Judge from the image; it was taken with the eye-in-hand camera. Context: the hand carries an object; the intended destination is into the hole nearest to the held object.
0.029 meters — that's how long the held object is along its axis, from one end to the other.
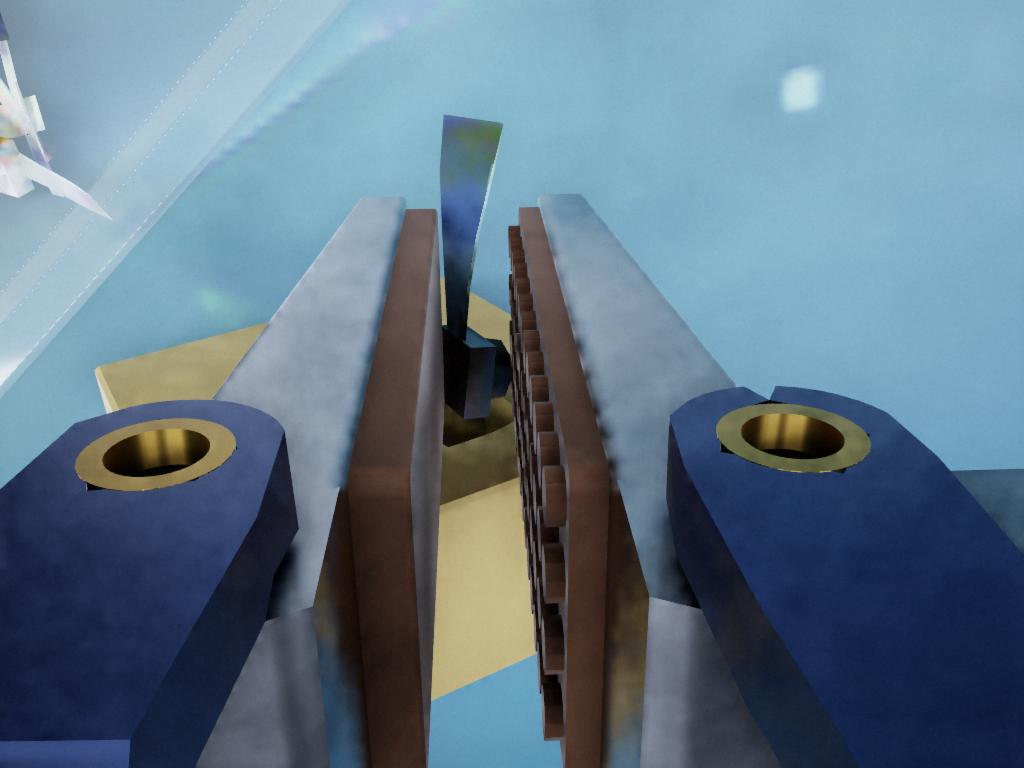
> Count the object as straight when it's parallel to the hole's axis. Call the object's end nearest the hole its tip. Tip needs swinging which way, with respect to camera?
Away from the camera.
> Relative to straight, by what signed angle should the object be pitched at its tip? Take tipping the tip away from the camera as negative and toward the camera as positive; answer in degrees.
-3.1°
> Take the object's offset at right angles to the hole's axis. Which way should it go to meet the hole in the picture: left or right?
Left
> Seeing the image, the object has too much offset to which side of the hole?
The right
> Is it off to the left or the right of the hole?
right
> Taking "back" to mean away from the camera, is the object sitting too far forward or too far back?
too far forward
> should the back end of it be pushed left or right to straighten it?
left
